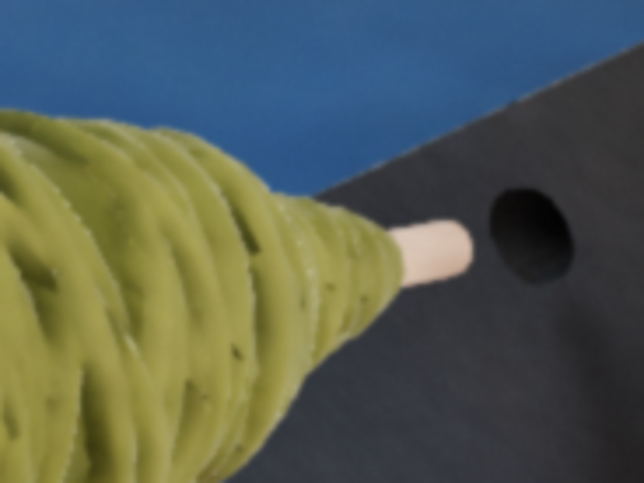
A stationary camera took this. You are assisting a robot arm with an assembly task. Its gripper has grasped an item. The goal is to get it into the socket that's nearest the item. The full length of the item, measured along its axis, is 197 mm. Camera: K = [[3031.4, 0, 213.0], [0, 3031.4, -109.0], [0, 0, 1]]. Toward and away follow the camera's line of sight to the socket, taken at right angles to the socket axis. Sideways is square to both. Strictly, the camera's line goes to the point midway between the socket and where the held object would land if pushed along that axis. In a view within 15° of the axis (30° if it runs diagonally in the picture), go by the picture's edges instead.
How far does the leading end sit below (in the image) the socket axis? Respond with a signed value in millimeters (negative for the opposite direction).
-2
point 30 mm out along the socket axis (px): (275, 364)
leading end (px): (453, 247)
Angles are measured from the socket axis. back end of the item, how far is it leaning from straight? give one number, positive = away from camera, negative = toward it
-10°
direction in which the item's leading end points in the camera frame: [0.64, -0.03, 0.77]
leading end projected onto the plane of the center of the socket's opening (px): (538, 204)
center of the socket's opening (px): (531, 235)
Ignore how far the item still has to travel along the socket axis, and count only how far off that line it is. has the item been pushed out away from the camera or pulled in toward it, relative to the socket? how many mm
pulled in toward the camera, 2 mm
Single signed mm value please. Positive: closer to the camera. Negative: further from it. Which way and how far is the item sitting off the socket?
2
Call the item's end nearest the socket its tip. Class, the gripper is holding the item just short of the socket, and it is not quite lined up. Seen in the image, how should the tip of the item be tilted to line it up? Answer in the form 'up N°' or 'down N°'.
up 9°
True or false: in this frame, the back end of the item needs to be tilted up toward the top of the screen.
False
